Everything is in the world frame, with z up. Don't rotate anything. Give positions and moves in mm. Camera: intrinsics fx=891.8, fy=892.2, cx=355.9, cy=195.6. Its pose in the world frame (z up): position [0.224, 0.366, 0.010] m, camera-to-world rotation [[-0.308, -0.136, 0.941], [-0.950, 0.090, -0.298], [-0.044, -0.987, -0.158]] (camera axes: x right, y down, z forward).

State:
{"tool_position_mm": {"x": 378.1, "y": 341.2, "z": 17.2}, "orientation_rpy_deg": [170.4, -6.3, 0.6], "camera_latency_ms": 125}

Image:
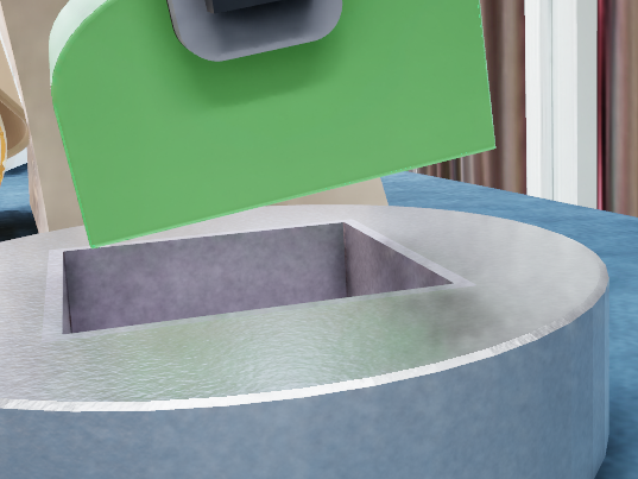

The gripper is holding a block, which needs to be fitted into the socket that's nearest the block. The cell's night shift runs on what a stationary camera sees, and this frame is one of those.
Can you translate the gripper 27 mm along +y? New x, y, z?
{"x": 378.1, "y": 368.2, "z": 17.2}
